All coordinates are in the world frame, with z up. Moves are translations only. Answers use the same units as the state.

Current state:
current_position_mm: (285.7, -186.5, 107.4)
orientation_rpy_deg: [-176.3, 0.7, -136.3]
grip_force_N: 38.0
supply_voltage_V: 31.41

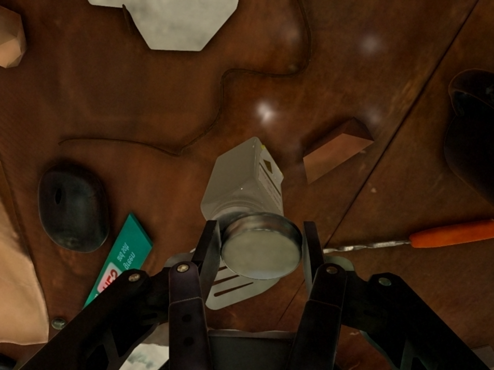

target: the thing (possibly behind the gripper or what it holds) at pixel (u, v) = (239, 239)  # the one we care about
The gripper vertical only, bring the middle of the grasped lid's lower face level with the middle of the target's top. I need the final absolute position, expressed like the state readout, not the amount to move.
(285.7, -186.5, 100.6)

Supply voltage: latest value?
31.41 V
